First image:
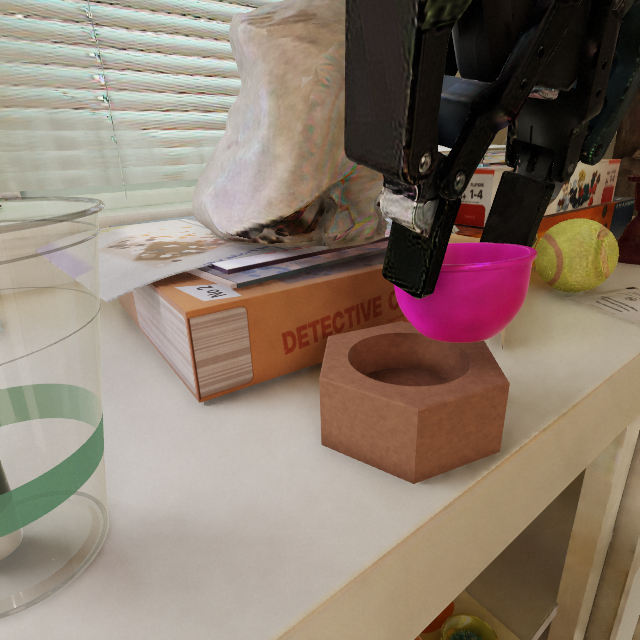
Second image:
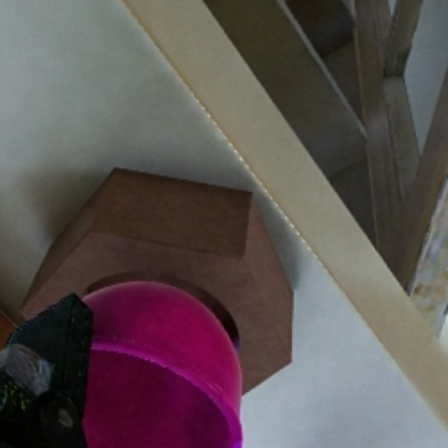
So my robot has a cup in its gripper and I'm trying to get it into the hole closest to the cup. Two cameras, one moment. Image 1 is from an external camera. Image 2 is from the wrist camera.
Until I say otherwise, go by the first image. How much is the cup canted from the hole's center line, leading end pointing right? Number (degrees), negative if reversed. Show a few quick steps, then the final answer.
Leading end at (458, 330)
30 mm back along its center line: (458, 263)
If it were straight, that would be at (464, 264)
The difference has a component of 5.4 px left
At about 2.49 px/mm, that's 5.4 / 2.49 = 2.2 mm
Its tail end leans asin(2.2 / 30) = 4° that way, so its leading end points right
=> +4
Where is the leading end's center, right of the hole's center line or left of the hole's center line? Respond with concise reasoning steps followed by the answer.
Leading end at (458, 330), hole at (407, 356)
Gap along the axis ≈ 14.2 mm
Pushed straight in, it lands at (455, 359)
Its miss has a component of 47.7 px right
Scale that way ≈ 2.25 px/mm
Offset = 47.7 / 2.25 = 21.2 mm
=> Right
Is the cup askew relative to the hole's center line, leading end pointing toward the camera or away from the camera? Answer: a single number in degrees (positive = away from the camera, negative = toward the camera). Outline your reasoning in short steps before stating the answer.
If it were straight, the cup would be seen about 68° from end-on
It's seen about 72° from end-on
Its tail end leans 72 - 68 = 4° away from the camera, so its leading end points toward the camera
=> -4
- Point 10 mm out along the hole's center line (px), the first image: (408, 336)
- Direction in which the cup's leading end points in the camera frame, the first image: [0.08, 0.96, 0.28]
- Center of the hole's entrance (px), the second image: (153, 337)
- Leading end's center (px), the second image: (159, 323)
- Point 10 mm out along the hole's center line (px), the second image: (147, 360)
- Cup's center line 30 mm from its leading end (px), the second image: (130, 407)
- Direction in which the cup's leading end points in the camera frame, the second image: [0.24, -0.68, 0.70]
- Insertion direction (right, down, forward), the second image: [0.16, -0.65, 0.74]
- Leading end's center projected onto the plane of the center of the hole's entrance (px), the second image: (167, 291)
